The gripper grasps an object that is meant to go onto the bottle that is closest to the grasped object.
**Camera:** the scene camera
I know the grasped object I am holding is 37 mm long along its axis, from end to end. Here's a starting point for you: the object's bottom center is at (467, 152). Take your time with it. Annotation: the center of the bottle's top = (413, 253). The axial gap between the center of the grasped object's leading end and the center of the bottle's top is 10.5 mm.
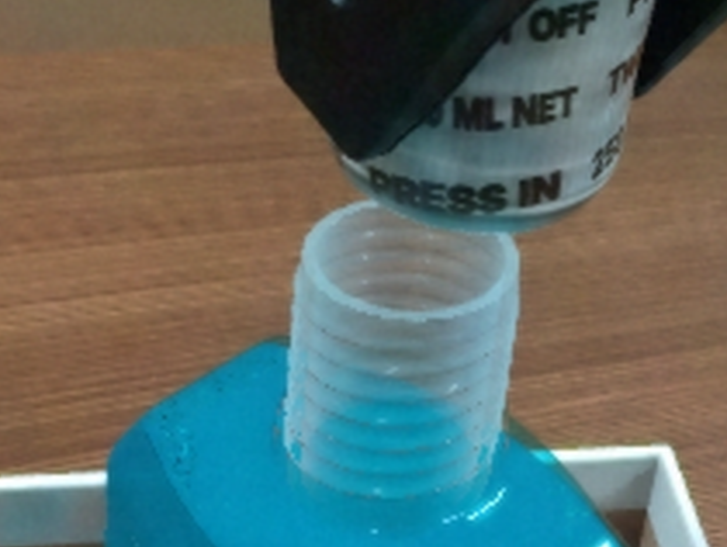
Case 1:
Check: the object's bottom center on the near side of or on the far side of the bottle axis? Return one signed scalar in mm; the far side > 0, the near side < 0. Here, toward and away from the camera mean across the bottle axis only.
+4.6
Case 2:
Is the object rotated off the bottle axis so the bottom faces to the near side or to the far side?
far side
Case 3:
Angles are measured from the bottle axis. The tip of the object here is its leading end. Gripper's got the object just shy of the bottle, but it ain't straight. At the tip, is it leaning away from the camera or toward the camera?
Away
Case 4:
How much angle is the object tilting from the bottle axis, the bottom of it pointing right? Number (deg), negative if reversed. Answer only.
-4
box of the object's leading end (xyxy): [327, 80, 604, 239]
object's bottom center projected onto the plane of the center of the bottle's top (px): (457, 233)
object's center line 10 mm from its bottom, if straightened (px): (477, 72)
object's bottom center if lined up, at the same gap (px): (422, 170)
